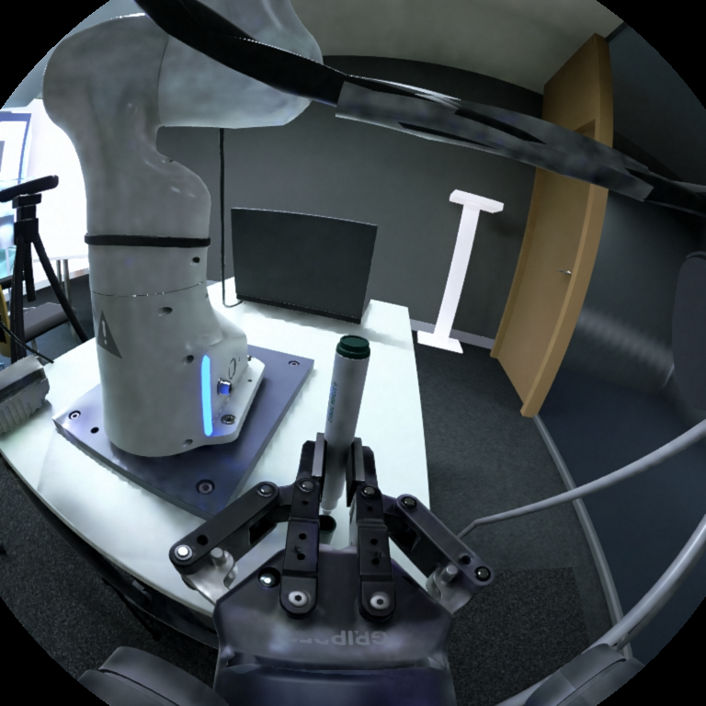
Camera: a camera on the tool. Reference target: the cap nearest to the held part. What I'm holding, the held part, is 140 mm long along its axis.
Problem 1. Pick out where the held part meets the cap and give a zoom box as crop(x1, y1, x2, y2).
crop(280, 470, 380, 570)
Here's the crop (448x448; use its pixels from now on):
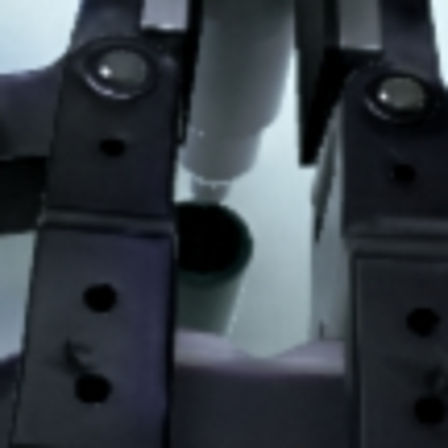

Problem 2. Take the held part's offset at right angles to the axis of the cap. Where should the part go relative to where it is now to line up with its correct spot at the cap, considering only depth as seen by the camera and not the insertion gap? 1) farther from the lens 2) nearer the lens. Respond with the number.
2

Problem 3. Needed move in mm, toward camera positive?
6.1 mm
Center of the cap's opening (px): (200, 239)
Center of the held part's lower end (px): (207, 199)
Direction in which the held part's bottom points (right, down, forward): [-0.15, 0.90, 0.42]
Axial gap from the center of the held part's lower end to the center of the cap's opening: 3.5 mm
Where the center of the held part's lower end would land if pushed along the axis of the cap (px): (205, 210)
